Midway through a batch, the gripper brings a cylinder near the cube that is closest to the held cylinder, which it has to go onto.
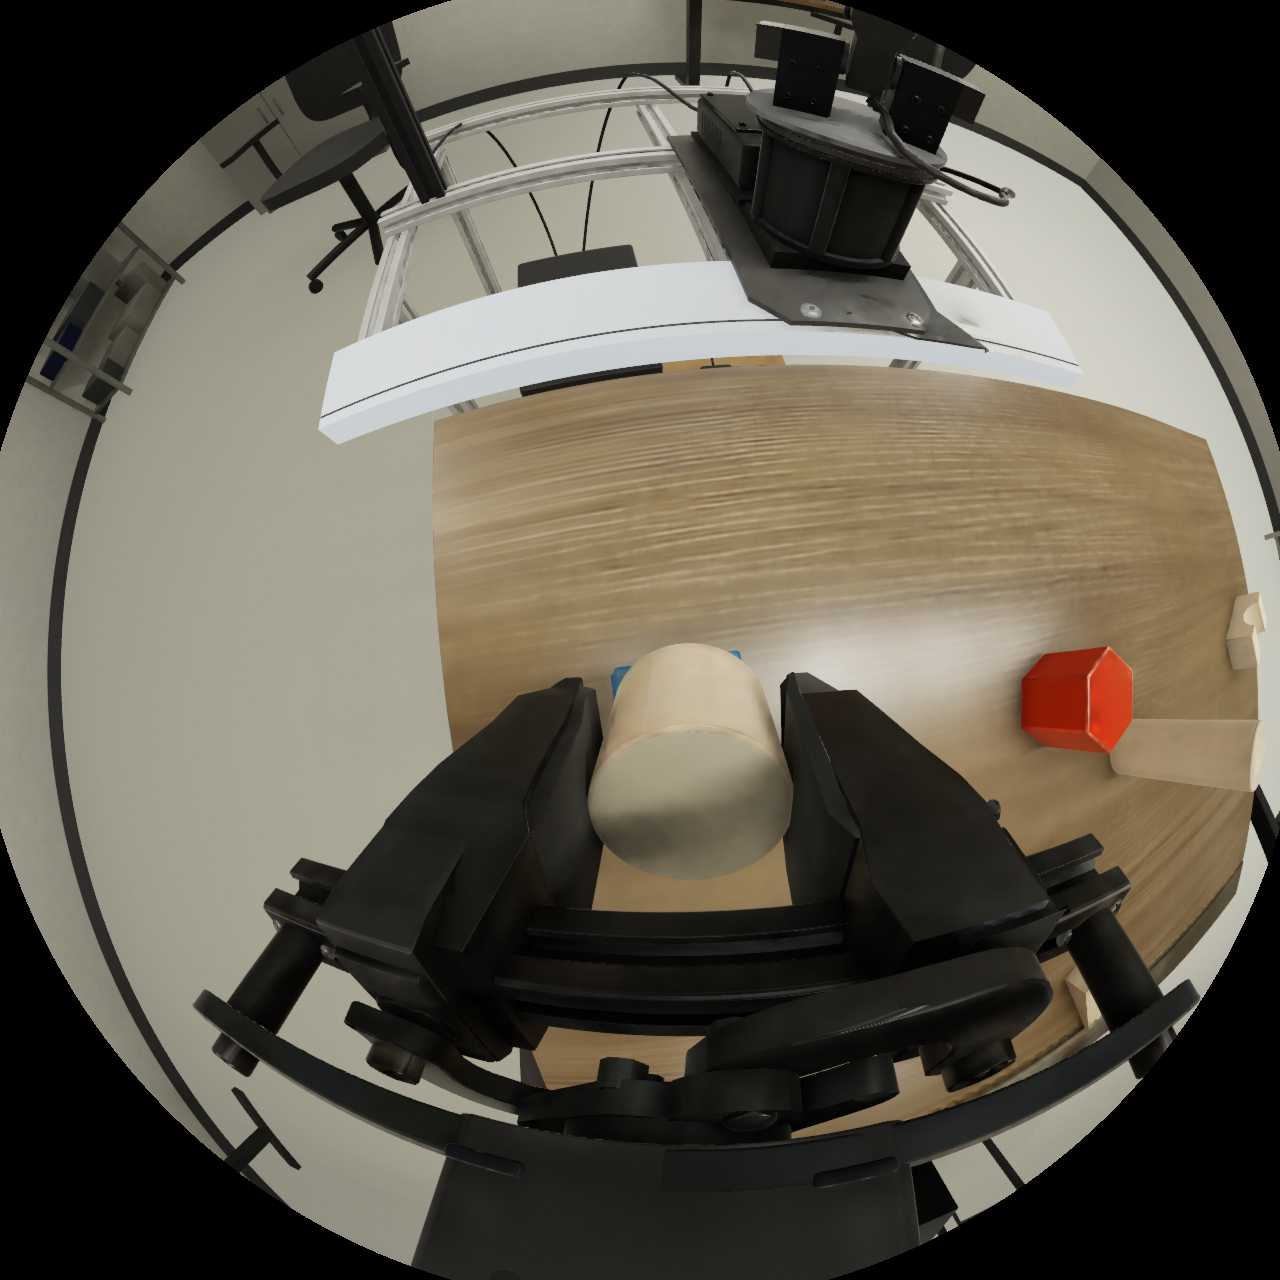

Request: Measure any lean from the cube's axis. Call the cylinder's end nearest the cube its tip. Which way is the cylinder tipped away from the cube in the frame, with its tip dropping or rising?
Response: rising

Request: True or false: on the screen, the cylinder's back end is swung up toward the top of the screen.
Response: False

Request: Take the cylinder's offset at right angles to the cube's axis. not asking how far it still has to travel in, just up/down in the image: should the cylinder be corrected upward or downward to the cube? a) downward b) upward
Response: a

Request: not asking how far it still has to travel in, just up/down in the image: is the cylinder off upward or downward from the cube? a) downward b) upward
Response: b

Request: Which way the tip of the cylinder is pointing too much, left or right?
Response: It points too much to the right.

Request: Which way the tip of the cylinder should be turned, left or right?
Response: It should be turned to the left.
